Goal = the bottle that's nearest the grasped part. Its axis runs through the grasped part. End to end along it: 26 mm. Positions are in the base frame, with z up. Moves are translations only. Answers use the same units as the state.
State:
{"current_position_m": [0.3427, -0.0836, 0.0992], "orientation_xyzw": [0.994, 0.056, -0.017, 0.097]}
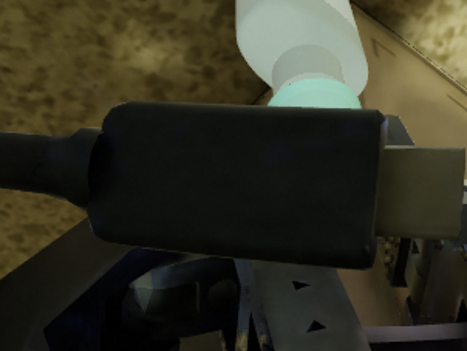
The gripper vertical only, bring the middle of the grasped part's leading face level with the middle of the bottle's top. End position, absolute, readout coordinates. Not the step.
[0.3427, -0.0836, 0.0952]

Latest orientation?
[0.994, 0.056, -0.017, 0.097]
